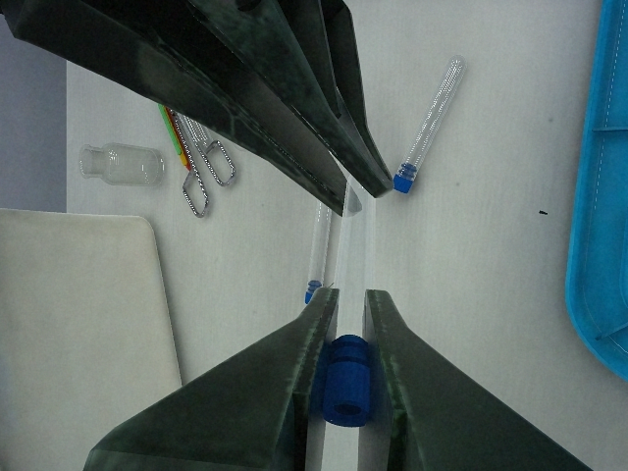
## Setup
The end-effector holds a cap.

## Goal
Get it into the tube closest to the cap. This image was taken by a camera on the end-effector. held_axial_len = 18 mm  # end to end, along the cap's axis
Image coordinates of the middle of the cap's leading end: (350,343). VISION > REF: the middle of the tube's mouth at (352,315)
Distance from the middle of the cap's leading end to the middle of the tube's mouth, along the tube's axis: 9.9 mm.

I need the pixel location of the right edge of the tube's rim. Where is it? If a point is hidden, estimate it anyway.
(371,316)
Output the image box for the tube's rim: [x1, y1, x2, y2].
[333, 301, 371, 328]
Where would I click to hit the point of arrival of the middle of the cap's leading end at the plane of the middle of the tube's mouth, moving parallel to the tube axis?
(352,314)
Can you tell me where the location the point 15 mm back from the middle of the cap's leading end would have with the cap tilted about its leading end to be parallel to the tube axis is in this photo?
(347,398)
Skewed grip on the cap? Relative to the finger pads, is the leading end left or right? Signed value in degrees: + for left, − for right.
0.3
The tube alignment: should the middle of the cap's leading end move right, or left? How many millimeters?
Left, 0.1 mm
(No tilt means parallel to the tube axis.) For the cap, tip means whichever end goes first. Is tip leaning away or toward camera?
toward
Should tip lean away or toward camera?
away
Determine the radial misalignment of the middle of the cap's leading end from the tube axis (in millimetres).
0.4 mm
